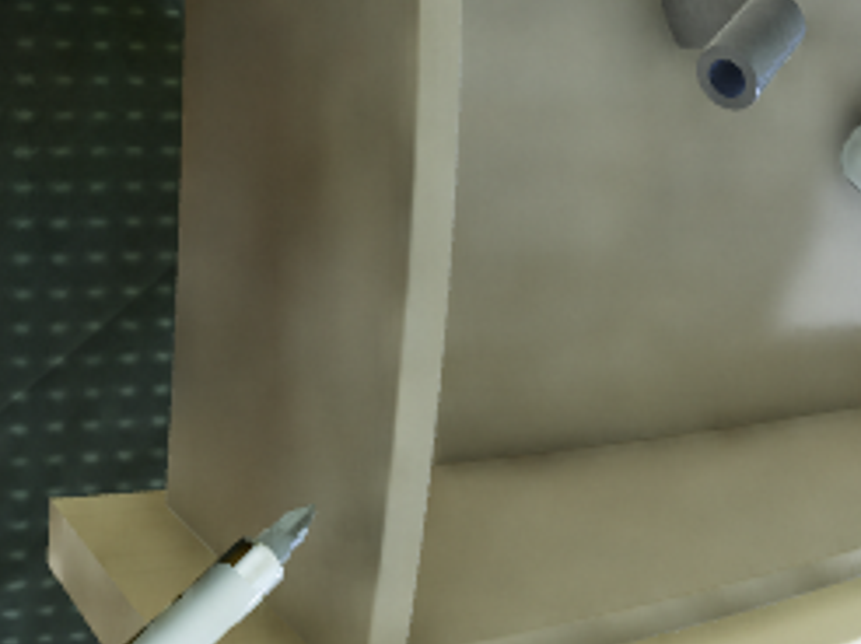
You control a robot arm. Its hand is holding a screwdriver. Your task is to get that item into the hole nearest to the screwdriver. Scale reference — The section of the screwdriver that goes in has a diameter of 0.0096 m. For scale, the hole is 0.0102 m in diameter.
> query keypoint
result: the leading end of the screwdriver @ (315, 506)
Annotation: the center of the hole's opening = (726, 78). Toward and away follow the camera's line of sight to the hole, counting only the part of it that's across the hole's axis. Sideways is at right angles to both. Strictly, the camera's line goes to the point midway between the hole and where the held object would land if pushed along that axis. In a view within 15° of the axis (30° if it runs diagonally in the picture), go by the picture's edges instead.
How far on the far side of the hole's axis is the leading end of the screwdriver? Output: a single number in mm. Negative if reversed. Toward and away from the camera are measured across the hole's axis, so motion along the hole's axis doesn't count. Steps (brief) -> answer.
Leading end at (315, 506), hole at (726, 78)
Gap along the axis ≈ 154.7 mm
Pushed straight in, it lands at (730, 73)
Its miss has a component of 6.5 px towards the camera
Scale that way ≈ 3.19 px/mm
Offset = 6.5 / 3.19 = 2.0 mm
Answer: -2.0
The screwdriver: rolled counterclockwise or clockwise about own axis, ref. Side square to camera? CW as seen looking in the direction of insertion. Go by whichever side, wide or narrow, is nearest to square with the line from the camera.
Counterclockwise
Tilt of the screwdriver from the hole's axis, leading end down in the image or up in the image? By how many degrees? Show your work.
Leading end at (315, 506)
30 mm back along its center line: (187, 628)
If it were straight, that would be at (184, 624)
The difference has a component of 4.8 px down in the image
At about 6.25 px/mm, that's 4.8 / 6.25 = 0.8 mm
Its tail end leans asin(0.8 / 30) = 2° that way, so its leading end points up in the image
Answer: Up, 2 deg
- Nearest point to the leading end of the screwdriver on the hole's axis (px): (311, 510)
